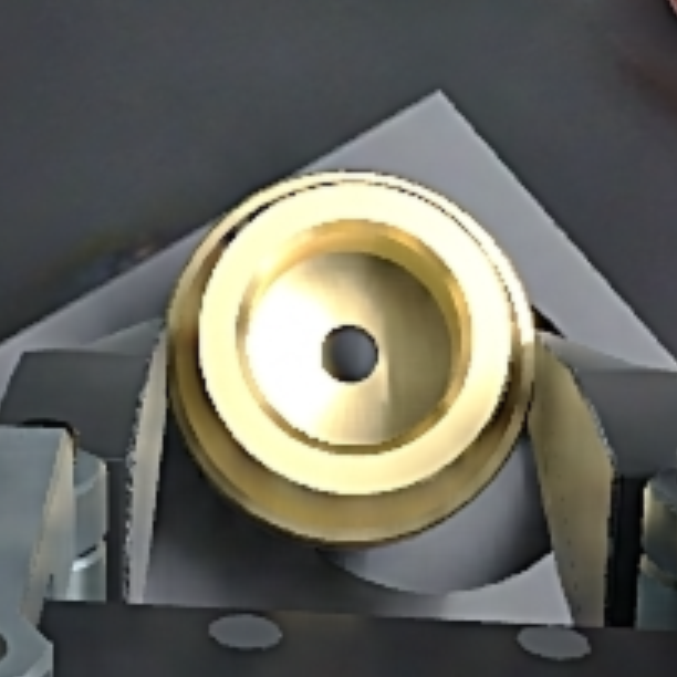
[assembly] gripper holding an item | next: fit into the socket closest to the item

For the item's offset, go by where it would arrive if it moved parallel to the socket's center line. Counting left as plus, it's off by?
11 mm
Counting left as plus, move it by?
-11 mm
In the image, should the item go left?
No
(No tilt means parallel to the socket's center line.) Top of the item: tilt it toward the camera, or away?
Away
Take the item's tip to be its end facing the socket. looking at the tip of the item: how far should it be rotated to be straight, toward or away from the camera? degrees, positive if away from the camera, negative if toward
-18.2°
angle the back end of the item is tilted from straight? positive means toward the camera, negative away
+18.2°
